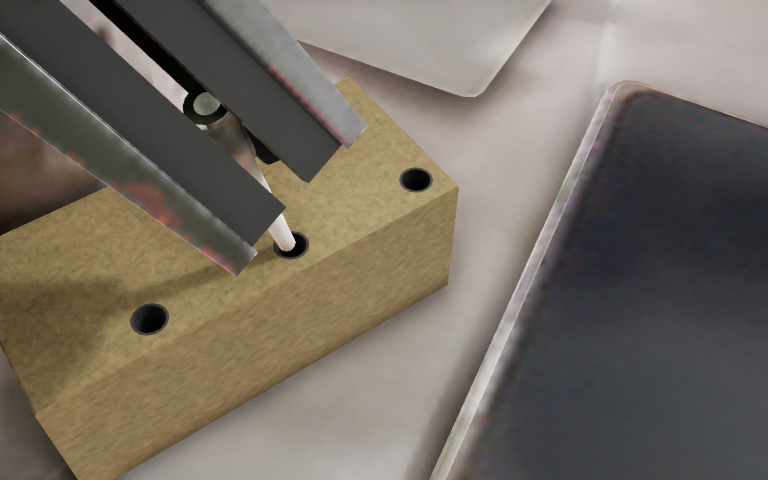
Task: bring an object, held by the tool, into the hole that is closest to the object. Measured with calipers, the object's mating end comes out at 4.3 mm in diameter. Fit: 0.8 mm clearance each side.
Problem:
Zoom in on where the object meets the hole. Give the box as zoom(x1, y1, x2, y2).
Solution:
zoom(240, 200, 340, 300)
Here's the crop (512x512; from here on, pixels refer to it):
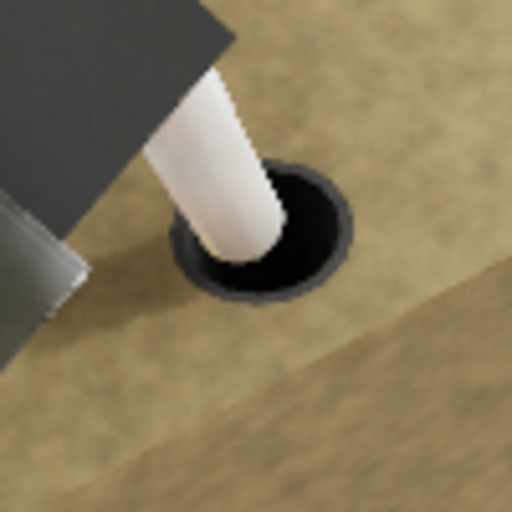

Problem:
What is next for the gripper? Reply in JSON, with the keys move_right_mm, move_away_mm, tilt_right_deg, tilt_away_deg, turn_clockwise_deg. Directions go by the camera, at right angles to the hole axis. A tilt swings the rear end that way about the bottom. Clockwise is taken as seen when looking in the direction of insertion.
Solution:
{"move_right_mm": 0.7, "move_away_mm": 0.5, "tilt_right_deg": 11, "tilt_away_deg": 11, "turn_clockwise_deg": 0}

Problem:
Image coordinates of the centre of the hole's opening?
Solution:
(262, 231)

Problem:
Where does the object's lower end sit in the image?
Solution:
(242, 223)

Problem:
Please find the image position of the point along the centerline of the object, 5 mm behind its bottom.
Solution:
(207, 167)

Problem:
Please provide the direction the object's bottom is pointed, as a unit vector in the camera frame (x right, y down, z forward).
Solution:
[0.15, 0.41, 0.90]

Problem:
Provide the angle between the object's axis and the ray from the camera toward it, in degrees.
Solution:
29

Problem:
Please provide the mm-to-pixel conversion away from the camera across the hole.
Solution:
21.0

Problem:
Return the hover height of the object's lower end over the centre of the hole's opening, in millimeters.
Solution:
1.3

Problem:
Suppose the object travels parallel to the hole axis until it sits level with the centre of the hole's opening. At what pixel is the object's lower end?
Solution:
(244, 243)
